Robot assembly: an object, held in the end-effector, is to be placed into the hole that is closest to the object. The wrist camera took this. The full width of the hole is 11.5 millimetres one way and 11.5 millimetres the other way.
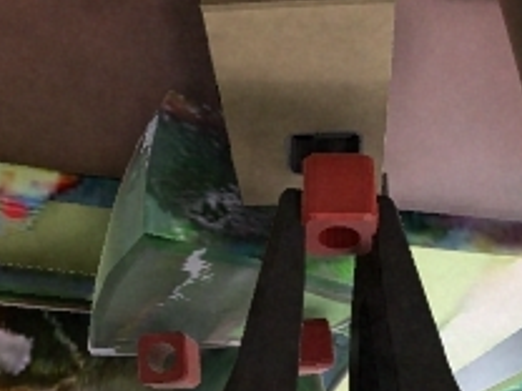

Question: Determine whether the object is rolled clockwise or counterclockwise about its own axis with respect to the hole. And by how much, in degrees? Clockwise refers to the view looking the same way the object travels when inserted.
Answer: clockwise, 2°

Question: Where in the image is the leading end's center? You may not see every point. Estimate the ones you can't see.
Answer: [338, 173]

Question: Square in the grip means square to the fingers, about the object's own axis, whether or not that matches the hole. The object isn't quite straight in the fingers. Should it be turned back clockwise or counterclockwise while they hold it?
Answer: It should be turned back clockwise, 6 degrees.

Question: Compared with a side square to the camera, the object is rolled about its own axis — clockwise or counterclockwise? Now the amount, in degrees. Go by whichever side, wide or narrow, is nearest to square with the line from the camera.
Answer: clockwise, 3°

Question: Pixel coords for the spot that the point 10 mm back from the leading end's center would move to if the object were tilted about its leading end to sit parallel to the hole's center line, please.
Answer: [341, 229]

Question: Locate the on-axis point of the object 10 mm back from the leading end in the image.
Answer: [338, 226]

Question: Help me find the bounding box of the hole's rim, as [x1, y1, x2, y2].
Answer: [286, 131, 360, 175]

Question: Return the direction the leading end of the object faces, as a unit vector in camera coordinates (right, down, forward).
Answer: [0.02, -0.74, 0.67]

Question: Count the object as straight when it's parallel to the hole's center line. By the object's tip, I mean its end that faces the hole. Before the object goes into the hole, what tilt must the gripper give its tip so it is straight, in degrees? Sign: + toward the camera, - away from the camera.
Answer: +5°

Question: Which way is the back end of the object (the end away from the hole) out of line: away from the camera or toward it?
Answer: Toward it

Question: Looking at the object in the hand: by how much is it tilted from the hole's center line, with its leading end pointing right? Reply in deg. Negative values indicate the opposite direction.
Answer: 2

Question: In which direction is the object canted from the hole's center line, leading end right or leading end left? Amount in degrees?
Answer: right, 2°

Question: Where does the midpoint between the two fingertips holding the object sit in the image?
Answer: [332, 206]

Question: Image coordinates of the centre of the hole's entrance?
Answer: [324, 154]

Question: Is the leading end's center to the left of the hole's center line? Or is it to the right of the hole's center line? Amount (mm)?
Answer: right, 2.0 mm

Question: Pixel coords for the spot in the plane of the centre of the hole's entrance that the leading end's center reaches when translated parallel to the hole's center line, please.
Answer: [336, 147]
